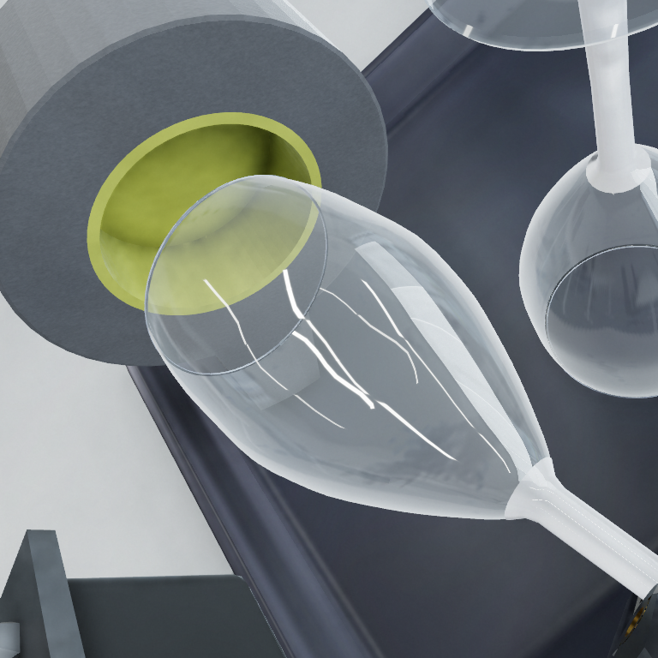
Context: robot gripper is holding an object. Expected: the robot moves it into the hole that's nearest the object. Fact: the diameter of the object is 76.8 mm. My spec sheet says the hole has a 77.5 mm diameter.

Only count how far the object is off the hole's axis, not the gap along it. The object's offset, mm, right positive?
-0.9 mm
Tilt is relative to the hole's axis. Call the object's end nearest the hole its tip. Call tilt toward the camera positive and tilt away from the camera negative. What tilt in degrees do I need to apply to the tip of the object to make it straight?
+5°
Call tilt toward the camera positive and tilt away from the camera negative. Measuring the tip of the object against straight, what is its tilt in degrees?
-5°
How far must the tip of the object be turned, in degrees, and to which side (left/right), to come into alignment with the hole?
16 degrees, right
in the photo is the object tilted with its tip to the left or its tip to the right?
left
